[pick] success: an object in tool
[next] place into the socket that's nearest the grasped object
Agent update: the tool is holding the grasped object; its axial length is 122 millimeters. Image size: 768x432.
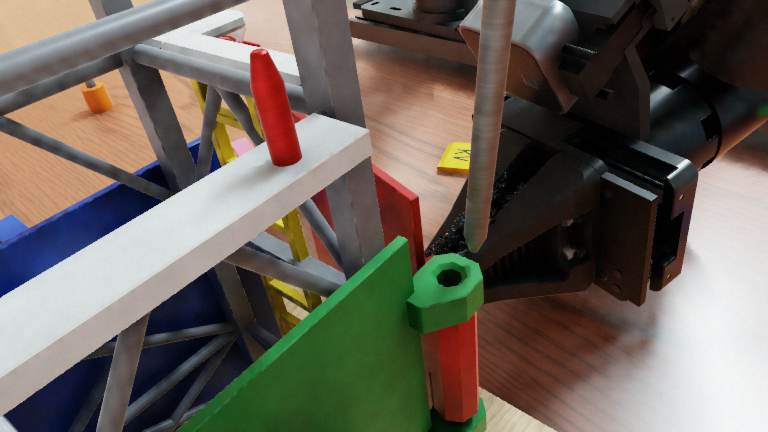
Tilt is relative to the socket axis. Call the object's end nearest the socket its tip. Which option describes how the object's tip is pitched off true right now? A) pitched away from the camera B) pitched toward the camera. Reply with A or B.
A

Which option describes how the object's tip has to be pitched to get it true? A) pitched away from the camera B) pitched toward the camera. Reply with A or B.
B

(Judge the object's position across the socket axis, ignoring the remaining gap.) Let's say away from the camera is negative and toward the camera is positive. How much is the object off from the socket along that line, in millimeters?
-5 mm

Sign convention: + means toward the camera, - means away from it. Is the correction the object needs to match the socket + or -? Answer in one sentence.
The correction is +.

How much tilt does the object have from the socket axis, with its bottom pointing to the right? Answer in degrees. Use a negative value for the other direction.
-5

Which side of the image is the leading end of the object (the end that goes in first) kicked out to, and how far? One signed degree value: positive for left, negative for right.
5°

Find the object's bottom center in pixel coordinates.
[473, 250]

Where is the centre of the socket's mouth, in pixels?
[449, 274]

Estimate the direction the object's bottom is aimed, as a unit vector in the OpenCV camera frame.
[0.04, 0.72, 0.69]

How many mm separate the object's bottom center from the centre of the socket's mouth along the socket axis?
4 mm

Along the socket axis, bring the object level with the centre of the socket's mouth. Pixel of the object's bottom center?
[474, 261]
